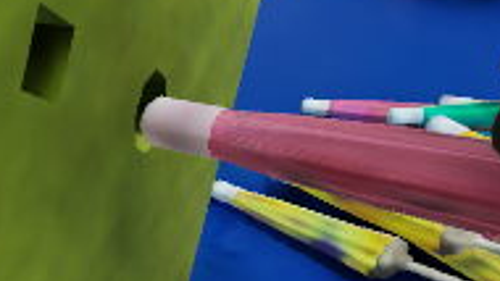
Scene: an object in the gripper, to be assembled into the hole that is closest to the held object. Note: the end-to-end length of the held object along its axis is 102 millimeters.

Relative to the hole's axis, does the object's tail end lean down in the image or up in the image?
Down

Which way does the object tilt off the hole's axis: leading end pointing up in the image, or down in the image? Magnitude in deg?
2 degrees up

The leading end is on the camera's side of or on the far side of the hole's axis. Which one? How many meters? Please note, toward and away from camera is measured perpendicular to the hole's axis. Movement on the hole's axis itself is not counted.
0.008 m to the camera's side

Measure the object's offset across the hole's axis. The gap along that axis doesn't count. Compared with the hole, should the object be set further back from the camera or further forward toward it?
Further back

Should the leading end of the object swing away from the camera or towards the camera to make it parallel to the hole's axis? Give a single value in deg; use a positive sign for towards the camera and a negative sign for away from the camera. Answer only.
12

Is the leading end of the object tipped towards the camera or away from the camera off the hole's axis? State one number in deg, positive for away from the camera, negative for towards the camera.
12
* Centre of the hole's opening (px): [151, 111]
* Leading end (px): [148, 119]
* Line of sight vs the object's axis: 58 degrees
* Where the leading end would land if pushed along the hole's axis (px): [124, 115]
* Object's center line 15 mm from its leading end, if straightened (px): [301, 145]
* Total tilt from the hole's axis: 12 degrees
